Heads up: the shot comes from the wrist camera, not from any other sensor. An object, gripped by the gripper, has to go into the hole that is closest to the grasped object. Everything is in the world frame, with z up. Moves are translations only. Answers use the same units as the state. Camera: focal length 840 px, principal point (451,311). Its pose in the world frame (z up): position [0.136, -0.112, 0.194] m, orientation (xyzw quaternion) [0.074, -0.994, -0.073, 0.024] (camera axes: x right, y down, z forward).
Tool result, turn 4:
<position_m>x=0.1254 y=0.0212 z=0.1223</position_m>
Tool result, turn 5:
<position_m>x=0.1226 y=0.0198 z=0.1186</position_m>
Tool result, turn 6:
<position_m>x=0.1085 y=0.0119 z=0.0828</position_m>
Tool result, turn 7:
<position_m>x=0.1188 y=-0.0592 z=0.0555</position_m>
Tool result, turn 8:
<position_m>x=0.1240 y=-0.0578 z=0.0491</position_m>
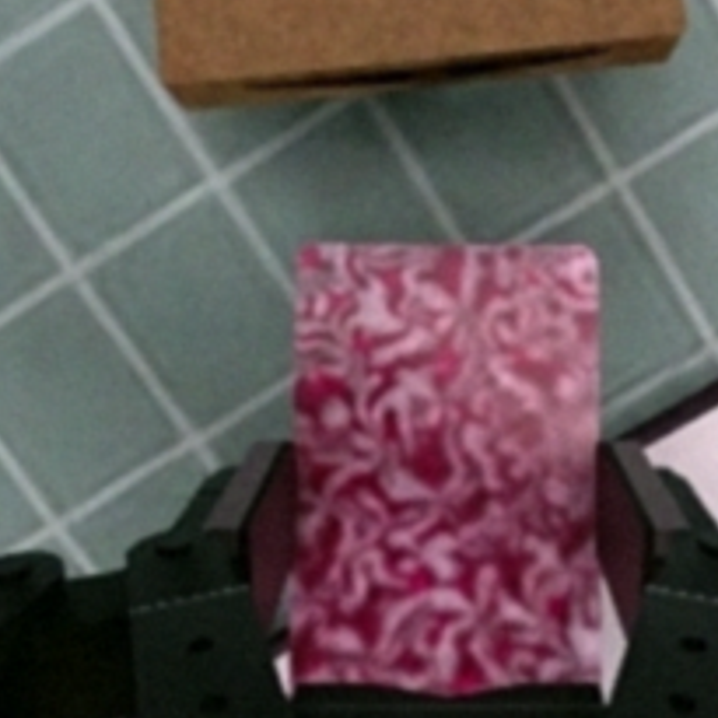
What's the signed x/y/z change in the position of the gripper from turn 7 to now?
x=0.0052 y=0.0014 z=-0.0064

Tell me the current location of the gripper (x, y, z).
x=0.1240 y=-0.0578 z=0.0491
